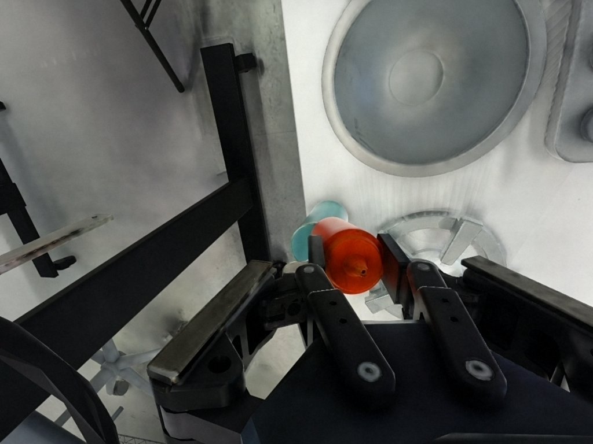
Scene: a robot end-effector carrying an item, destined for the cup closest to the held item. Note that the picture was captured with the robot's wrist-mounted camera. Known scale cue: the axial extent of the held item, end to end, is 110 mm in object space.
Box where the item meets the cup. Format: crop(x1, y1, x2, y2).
crop(180, 110, 460, 390)
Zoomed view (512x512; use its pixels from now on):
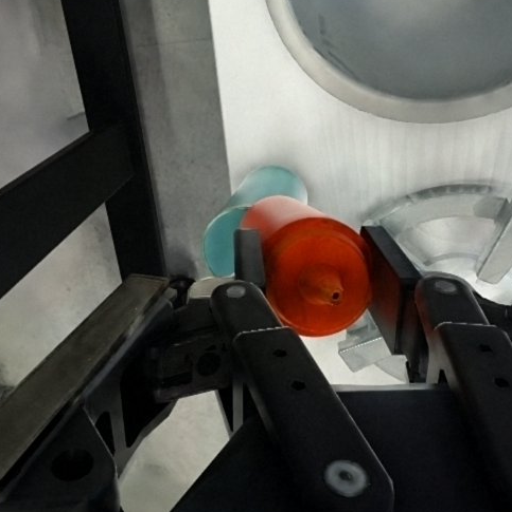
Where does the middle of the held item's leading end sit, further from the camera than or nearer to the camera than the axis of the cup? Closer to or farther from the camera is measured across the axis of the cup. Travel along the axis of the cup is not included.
Nearer
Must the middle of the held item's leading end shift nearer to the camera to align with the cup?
No
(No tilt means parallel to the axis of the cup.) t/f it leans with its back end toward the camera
true
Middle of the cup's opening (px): (250, 253)
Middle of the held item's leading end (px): (277, 234)
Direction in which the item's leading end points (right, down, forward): [-0.01, -0.10, 1.00]
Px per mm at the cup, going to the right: 2.2
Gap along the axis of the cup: 8.5 mm
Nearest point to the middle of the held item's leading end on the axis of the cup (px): (246, 262)
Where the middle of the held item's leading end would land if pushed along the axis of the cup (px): (280, 225)
